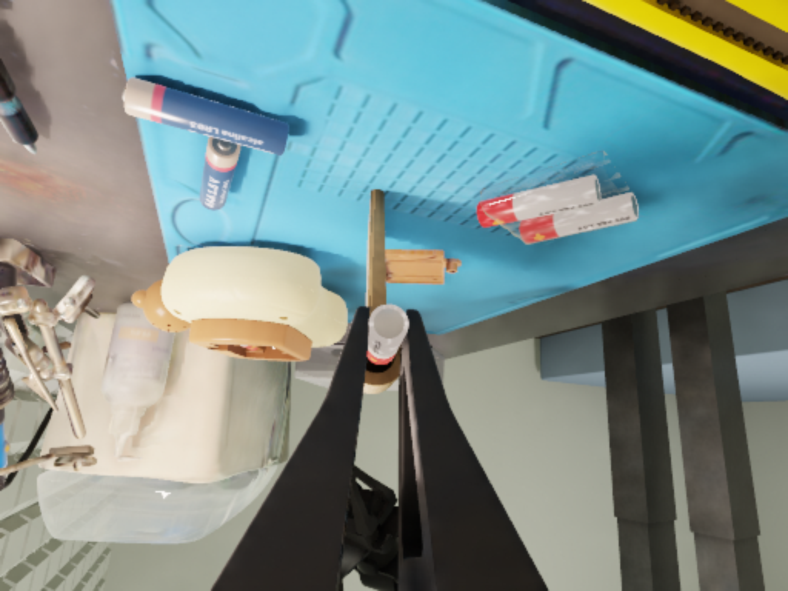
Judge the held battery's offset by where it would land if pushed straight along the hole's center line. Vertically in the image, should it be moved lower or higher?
Lower

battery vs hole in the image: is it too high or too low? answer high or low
high

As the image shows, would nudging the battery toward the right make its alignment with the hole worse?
Yes
